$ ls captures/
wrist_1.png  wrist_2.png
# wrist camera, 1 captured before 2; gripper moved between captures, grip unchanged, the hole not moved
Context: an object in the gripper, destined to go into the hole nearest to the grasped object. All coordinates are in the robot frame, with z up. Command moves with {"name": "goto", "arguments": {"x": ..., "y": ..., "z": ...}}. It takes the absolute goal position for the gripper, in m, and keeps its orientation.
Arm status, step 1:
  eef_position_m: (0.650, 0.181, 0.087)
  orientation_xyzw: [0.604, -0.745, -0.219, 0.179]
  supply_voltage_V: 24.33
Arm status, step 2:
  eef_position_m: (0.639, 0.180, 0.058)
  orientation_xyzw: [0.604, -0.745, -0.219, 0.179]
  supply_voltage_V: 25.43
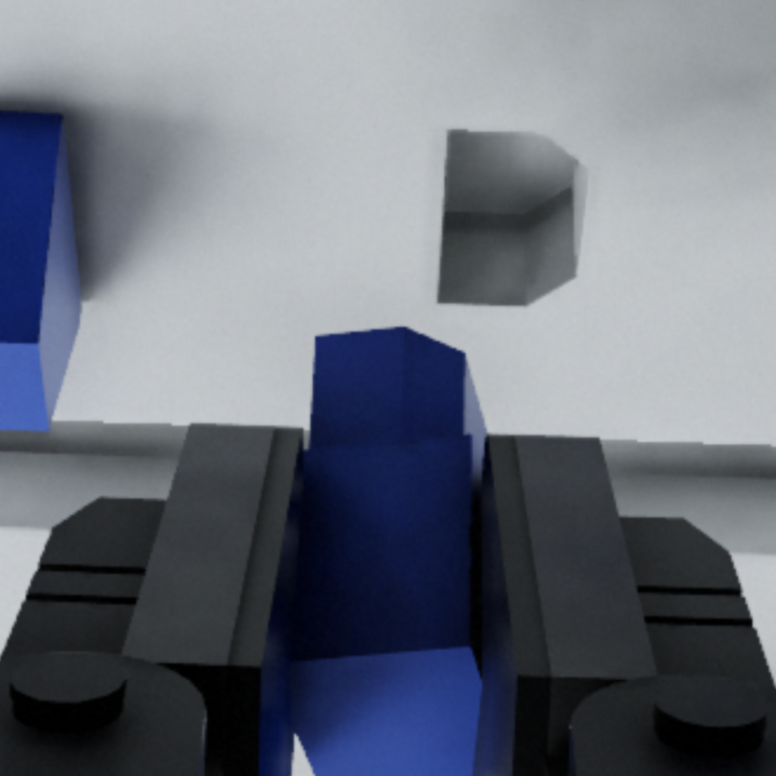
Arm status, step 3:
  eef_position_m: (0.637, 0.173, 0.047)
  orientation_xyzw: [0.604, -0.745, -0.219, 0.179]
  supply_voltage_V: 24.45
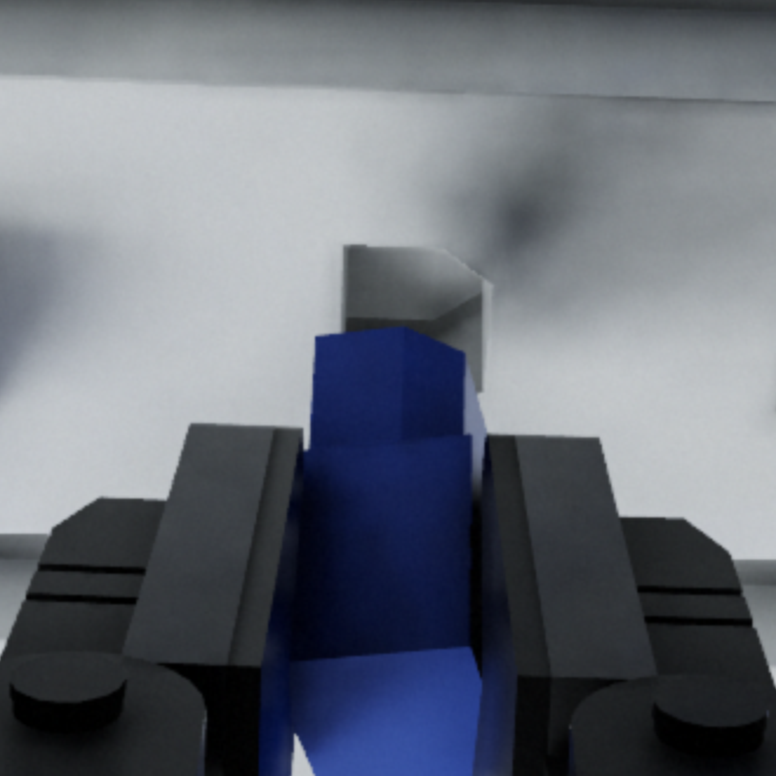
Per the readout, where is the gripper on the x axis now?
0.637
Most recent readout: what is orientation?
[0.604, -0.745, -0.219, 0.179]
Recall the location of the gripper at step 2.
(0.639, 0.180, 0.058)
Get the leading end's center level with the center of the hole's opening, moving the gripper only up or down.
{"name": "goto", "arguments": {"x": 0.637, "y": 0.173, "z": 0.037}}
